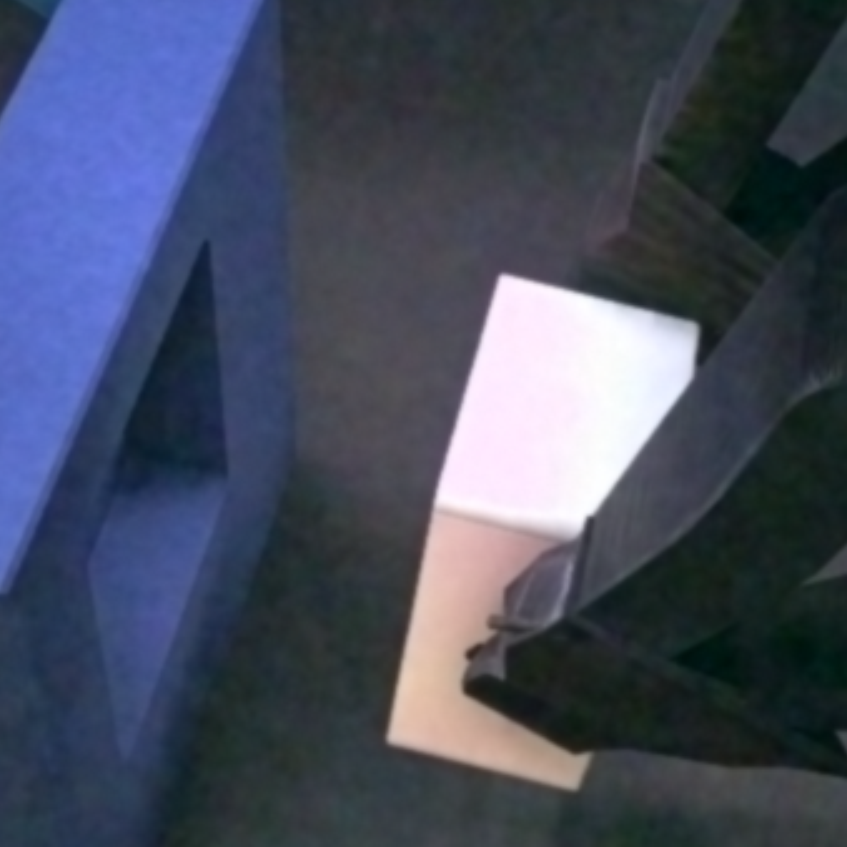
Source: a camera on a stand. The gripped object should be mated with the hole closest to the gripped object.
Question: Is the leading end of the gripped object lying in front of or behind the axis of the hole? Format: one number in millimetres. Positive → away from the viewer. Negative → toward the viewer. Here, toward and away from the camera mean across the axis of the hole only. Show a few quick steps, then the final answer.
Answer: Leading end at (442, 507), hole at (165, 505)
Gap along the axis ≈ 30.5 mm
Pushed straight in, it lands at (158, 453)
Its miss has a component of 15.6 px toward the viewer
Scale that way ≈ 2.29 px/mm
Offset = 15.6 / 2.29 = 6.8 mm
Answer: -6.8
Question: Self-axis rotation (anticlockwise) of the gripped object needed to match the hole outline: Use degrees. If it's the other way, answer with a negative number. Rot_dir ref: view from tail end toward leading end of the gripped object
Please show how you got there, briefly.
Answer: Across its leading end, its midline runs from (417, 629) to (471, 369)
Matched to the hole, that would run from (422, 610) to (465, 388)
So it's rolled about 8° clockwise
Answer: 8
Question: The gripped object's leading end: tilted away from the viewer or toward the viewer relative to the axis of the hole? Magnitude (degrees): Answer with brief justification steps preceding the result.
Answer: If it were straight, the gripped object would be seen about 84° from end-on
It's seen about 88° from end-on
Its tail end leans 88 - 84 = 4° away from the viewer, so its leading end points toward the viewer
Answer: 4° toward
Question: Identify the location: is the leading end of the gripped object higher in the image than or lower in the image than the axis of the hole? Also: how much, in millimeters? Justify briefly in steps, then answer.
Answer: Leading end at (442, 507), hole at (165, 505)
Gap along the axis ≈ 30.5 mm
Pushed straight in, it lands at (158, 453)
Its miss has a component of 49.2 px toward the top of the picture
Scale that way ≈ 9.38 px/mm
Offset = 49.2 / 9.38 = 5.2 mm
Answer: 5.2 mm higher
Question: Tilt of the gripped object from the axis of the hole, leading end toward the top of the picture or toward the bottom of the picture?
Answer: up
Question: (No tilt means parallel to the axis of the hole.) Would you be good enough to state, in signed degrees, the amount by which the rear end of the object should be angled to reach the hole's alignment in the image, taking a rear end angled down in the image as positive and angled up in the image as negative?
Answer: -3°
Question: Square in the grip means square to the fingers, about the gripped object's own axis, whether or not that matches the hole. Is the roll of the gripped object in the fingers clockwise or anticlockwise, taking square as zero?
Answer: clockwise
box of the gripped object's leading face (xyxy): [382, 259, 502, 754]
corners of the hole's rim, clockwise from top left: (208, 223), (229, 484), (124, 774), (81, 532)
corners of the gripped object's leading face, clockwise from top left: (502, 259), (448, 518), (382, 754), (434, 494)
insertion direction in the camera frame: [-0.98, -0.19, 0.10]
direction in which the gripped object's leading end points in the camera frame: [-0.97, -0.24, 0.02]
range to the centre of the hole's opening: 22.5 cm
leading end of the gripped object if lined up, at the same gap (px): (439, 557)
